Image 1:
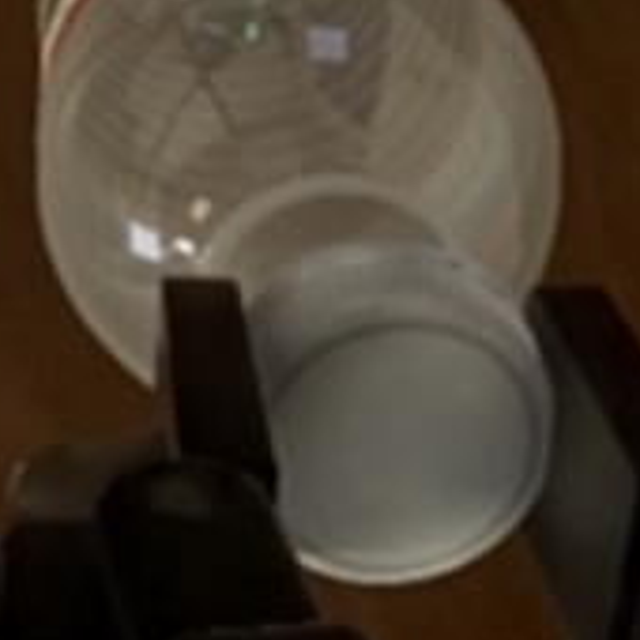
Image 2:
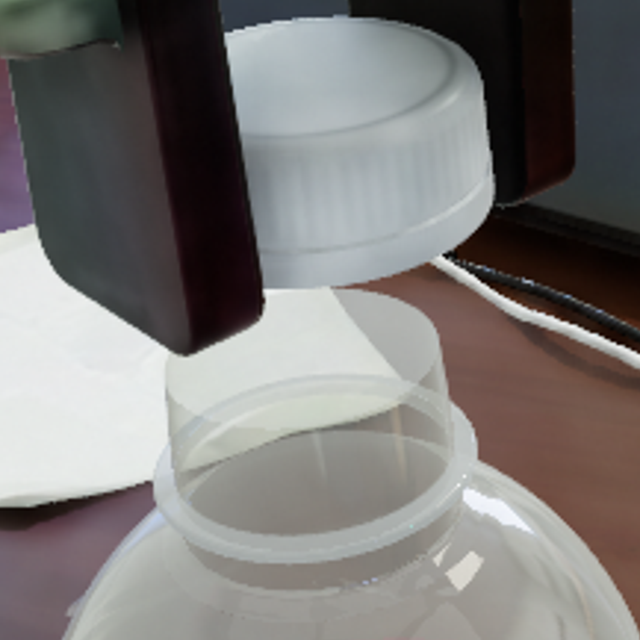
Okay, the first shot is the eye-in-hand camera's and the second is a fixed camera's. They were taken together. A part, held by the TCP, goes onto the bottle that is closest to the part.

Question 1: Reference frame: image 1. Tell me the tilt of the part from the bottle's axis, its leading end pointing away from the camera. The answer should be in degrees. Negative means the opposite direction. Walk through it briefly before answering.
If it were straight, the part would be seen about 30° from end-on
It's seen about 29° from end-on
Its rear end leans 30 - 29 = 1° nearer to the camera, so its leading end points further from the camera
So: 1
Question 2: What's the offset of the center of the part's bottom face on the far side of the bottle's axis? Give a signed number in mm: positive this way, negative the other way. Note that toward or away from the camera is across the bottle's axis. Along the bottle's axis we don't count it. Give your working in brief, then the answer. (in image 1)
Image 1: leading end at [378, 386], bottle at [348, 357]
Image 2: leading end at [321, 205], bottle at [301, 354]
Let g be the gap along the axis, d the offset away from image 1's camera, and s the offset to the right in image 1
s ≈ 2.0 mm
In image 1 it looks 3.2 mm out along the axis: 0.48 g + 0.87 d - 0.01 s = 3.2
In image 2 it looks 12.0 mm out along the axis: 0.87 g + 0.31 d - 0.39 s = 12.0
Solving: g = 16.6 mm, d = -5.5 mm
So: -5.5
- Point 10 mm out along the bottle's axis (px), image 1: [361, 407]
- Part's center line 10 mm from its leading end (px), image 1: [395, 441]
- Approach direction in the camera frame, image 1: [-0.02, -0.47, 0.88]
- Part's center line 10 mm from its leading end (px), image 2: [308, 95]
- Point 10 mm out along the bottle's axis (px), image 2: [288, 254]
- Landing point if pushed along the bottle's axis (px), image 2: [341, 377]
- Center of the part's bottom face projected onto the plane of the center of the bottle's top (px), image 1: [354, 303]
